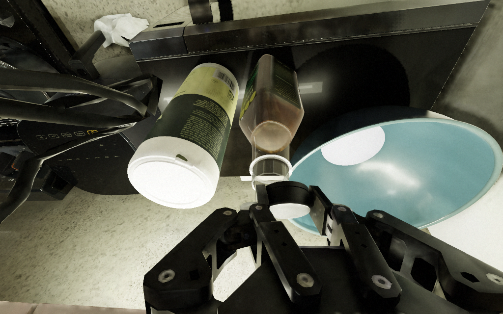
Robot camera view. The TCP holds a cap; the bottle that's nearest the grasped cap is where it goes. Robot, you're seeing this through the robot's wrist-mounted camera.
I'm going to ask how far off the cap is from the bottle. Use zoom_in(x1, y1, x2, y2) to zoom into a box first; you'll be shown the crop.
zoom_in(200, 110, 340, 250)
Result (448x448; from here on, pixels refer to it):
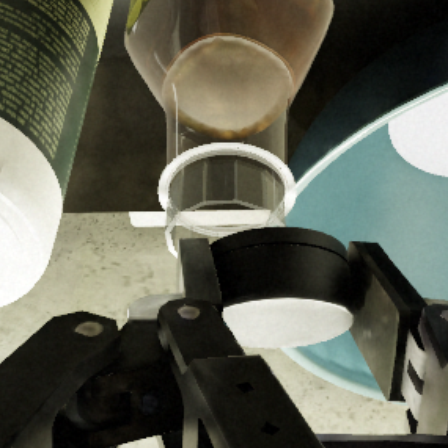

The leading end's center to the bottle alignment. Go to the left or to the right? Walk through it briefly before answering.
Leading end at [271, 258], bottle at [225, 239]
Gap along the axis ≈ 5.8 mm
Pushed straight on, it lands at [270, 241]
Its miss has a component of 44.9 px to the right
Scale that way ≈ 3.76 px/mm
Offset = 44.9 / 3.76 = 11.9 mm
=> left

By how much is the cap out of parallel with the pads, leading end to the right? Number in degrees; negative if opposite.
0

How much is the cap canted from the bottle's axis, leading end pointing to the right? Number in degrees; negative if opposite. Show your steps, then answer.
Leading end at [271, 258]
10 mm back along its center line: [275, 295]
If it were straight, that would be at [273, 291]
The difference has a component of 2.1 px to the right
At about 4.03 px/mm, that's 2.1 / 4.03 = 0.5 mm
Its rear end leans asin(0.5 / 10) = 3° that way, so its leading end points to the left
=> -3

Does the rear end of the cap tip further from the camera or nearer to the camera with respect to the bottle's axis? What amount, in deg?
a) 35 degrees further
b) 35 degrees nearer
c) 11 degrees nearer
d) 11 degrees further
d

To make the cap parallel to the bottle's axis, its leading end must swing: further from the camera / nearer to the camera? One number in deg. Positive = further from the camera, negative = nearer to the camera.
+11
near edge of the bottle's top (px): [223, 198]
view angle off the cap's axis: 65 degrees
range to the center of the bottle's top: 18.0 cm
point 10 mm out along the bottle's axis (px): [225, 270]
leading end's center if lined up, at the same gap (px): [225, 256]
